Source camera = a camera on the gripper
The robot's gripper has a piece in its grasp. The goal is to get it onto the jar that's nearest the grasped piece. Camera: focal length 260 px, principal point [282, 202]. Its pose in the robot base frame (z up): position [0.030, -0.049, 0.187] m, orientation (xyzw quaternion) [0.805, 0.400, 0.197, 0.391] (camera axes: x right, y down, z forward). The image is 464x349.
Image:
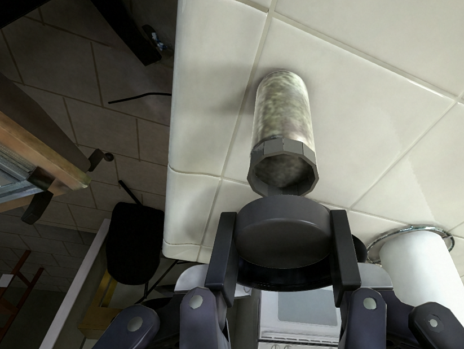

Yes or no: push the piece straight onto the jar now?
Yes. It's lined up and straight, so slide it straight on.

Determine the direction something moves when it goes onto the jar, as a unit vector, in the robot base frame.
[0.00, 0.00, -1.00]
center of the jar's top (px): [282, 179]
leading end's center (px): [283, 224]
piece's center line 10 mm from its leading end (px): [283, 242]
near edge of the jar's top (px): [282, 151]
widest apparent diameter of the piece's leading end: 95 px
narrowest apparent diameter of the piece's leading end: 53 px
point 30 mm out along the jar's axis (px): [283, 225]
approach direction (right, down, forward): [0.00, -0.79, 0.62]
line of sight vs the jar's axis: 47°
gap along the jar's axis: 29.4 mm
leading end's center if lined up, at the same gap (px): [283, 224]
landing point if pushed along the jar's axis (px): [283, 179]
